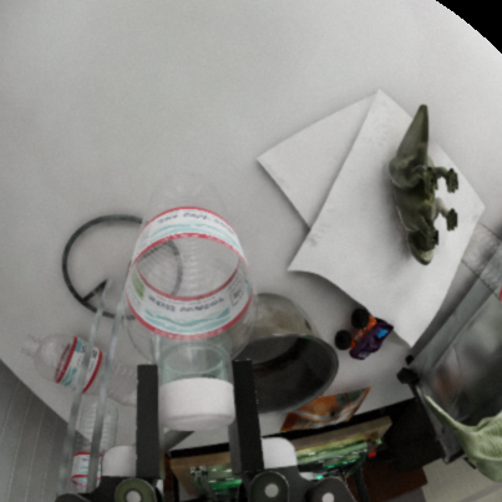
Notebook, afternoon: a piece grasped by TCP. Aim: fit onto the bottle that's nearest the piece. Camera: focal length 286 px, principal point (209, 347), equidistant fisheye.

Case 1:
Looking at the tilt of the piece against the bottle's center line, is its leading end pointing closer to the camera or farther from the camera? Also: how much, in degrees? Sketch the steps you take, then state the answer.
If it were straight, the piece would be seen about 56° from end-on
It's seen about 71° from end-on
Its rear end leans 71 - 56 = 15° farther from the camera, so its leading end points closer to the camera
Answer: closer, 15 degrees
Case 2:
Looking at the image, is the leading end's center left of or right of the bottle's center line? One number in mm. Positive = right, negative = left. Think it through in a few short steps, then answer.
Leading end at (195, 392), bottle at (193, 369)
Gap along the axis ≈ 10.6 mm
Pushed straight on, it lands at (194, 369)
Its miss has a component of 0.5 px right
Scale that way ≈ 2.67 px/mm
Offset = 0.5 / 2.67 = 0.2 mm
Answer: 0.2
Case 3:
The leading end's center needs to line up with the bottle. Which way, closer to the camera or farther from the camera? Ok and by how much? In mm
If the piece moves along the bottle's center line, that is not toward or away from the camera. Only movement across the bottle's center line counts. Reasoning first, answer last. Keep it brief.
Leading end at (195, 392), bottle at (193, 369)
Gap along the axis ≈ 10.6 mm
Pushed straight on, it lands at (194, 369)
Its miss has a component of 0.2 px farther from the camera
Scale that way ≈ 1.66 px/mm
Offset = 0.2 / 1.66 = 0.1 mm
Answer: closer, 0.1 mm
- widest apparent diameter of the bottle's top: 75 px
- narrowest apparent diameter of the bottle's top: 46 px
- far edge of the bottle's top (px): (195, 390)
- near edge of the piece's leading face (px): (194, 378)
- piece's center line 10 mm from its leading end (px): (197, 420)
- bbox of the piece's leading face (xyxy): [156, 377, 234, 404]
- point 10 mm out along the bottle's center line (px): (195, 391)
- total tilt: 14 degrees
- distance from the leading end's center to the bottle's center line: 0.2 mm
